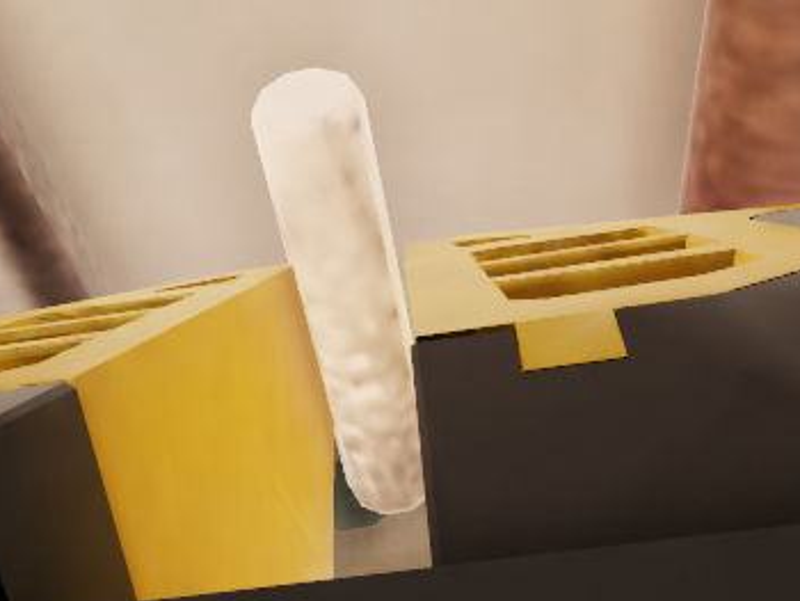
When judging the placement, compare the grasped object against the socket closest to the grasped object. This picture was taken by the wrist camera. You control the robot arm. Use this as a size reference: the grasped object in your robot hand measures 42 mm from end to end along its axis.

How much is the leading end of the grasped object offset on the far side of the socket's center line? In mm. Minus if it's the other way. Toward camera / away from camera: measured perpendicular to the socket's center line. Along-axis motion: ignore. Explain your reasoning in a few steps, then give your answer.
Leading end at (395, 486), socket at (353, 492)
Gap along the axis ≈ 2.5 mm
Pushed straight in, it lands at (399, 506)
Its miss has a component of 24.8 px toward the camera
Scale that way ≈ 7.67 px/mm
Offset = 24.8 / 7.67 = 3.2 mm
=> -3.2
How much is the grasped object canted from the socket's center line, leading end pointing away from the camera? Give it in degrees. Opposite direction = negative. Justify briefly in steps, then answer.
If it were straight, the grasped object would be seen about 47° from end-on
It's seen about 40° from end-on
Its rear end leans 47 - 40 = 7° toward the camera, so its leading end points away from the camera
=> +7
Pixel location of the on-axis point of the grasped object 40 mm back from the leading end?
(309, 119)
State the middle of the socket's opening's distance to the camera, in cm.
13.2 cm
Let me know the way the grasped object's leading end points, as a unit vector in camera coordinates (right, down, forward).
[0.20, 0.73, 0.65]
